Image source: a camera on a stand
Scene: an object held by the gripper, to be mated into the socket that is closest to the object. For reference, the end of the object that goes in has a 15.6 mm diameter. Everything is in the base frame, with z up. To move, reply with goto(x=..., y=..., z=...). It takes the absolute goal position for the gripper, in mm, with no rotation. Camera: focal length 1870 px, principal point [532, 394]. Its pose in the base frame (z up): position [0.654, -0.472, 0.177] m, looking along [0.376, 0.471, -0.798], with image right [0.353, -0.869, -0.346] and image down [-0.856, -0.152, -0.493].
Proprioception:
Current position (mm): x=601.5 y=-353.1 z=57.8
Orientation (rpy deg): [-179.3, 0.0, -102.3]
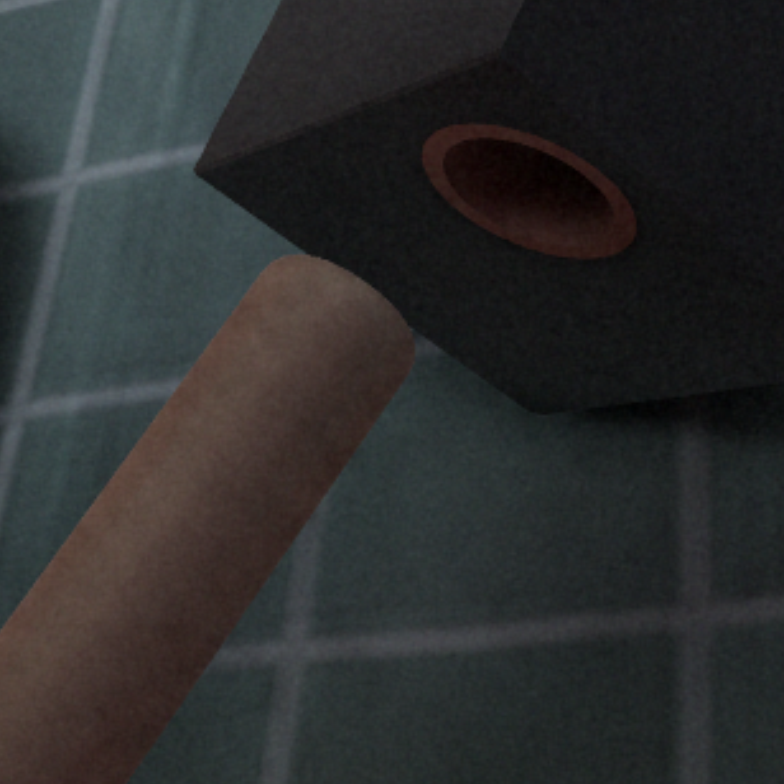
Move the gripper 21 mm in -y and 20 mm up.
goto(x=601.5, y=-374.1, z=77.8)

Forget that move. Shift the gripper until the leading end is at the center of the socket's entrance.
goto(x=617.1, y=-362.1, z=52.5)
